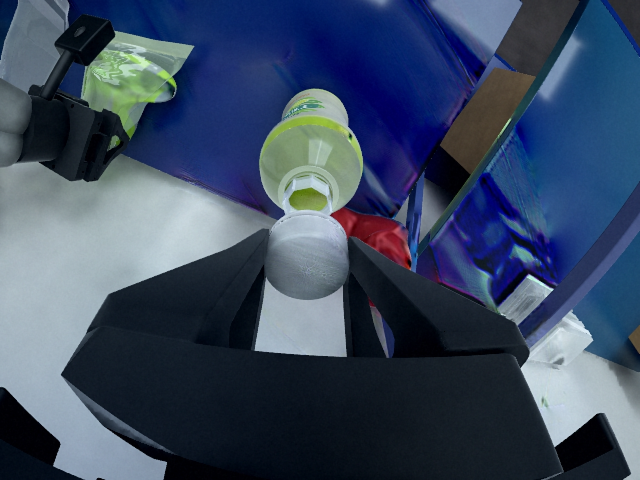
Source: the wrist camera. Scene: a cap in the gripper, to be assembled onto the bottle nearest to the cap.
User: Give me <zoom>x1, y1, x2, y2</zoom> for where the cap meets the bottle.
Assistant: <zoom>240, 120, 420, 300</zoom>
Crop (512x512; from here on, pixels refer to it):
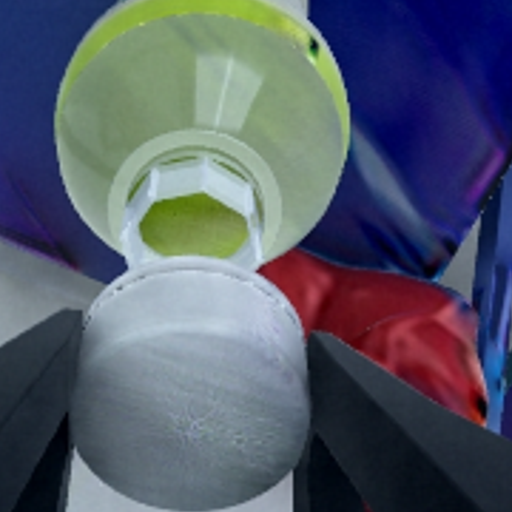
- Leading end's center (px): (192, 354)
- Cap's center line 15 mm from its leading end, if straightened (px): (189, 423)
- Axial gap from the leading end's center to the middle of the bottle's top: 34.3 mm
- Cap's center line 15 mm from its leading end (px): (189, 424)
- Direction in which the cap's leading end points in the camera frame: [0.00, -0.56, 0.83]
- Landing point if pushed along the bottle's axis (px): (197, 238)
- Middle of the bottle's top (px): (192, 249)
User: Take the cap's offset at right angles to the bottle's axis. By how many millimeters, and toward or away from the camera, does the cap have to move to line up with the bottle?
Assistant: 2.1 mm away from the camera.
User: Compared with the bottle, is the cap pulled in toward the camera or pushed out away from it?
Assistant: Pulled in
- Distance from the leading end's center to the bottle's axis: 2.2 mm
